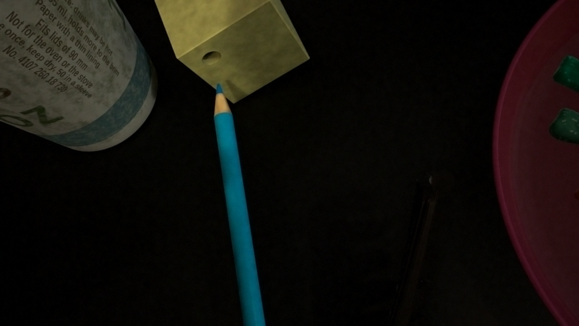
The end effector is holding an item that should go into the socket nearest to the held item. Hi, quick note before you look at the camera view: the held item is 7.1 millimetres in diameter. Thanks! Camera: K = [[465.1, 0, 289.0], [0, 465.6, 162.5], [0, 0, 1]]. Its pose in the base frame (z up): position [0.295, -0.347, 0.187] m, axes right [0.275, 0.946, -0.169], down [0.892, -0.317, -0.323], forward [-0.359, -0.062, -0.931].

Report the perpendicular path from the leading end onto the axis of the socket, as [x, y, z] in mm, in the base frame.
[-0.2, 2.1, 7.2]

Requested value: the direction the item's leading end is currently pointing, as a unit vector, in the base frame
[-0.99, 0.10, 0.01]

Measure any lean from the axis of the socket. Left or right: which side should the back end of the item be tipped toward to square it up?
Right

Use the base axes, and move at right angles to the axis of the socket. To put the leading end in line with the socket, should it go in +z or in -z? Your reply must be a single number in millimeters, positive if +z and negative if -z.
7.2

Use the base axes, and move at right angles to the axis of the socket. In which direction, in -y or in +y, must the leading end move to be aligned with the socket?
+y

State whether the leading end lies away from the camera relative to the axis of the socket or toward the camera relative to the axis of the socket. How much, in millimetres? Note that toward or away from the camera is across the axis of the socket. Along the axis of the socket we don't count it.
7.4 mm away

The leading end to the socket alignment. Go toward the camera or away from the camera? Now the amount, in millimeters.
7.4 mm toward

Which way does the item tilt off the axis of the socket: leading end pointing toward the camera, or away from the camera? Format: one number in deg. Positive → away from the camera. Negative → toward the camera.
-2

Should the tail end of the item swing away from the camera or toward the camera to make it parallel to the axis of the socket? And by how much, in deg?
2 degrees toward
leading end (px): (218, 83)
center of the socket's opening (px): (211, 58)
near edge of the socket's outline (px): (209, 52)
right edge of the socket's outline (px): (220, 54)
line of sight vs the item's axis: 59 degrees
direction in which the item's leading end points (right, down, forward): [-0.18, -0.92, 0.34]
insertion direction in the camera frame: [-0.38, -0.85, 0.36]
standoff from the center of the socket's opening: 7.0 mm
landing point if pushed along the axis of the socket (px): (212, 69)
